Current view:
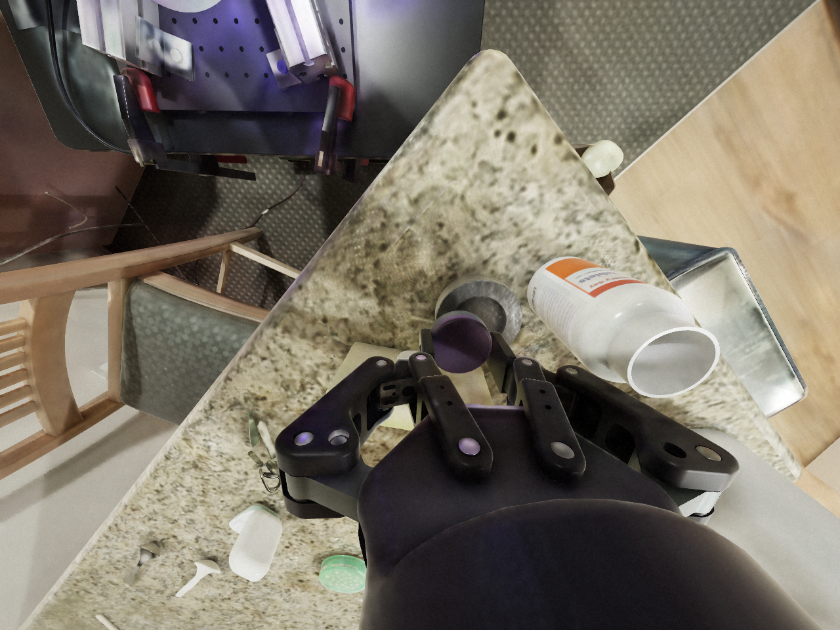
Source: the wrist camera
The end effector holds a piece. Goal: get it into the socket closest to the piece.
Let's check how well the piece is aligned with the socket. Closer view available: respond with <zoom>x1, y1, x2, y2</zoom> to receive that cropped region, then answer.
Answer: <zoom>380, 210, 540, 370</zoom>
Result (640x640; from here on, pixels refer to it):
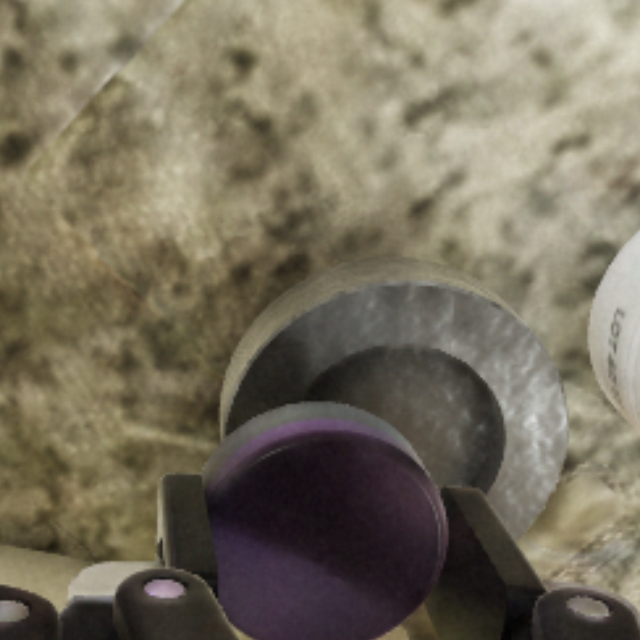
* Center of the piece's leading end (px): (309, 511)
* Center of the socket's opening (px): (393, 448)
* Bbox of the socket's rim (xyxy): [283, 344, 505, 543]
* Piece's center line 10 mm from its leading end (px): (319, 540)
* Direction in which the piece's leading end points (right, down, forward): [-0.03, -0.38, 0.93]
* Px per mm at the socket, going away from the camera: 4.8
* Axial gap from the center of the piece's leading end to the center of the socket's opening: 25.0 mm
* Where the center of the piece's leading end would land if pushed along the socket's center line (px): (297, 448)
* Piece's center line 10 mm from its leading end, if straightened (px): (315, 541)

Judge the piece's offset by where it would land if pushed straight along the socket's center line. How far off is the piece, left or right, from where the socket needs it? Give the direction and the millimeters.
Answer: 17.1 mm left

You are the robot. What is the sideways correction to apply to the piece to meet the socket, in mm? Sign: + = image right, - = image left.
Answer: +17.1 mm

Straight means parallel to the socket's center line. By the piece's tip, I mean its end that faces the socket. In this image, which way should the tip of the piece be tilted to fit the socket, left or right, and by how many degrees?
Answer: Right, 4 degrees

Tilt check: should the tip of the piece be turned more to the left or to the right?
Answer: right
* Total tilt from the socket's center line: 4°
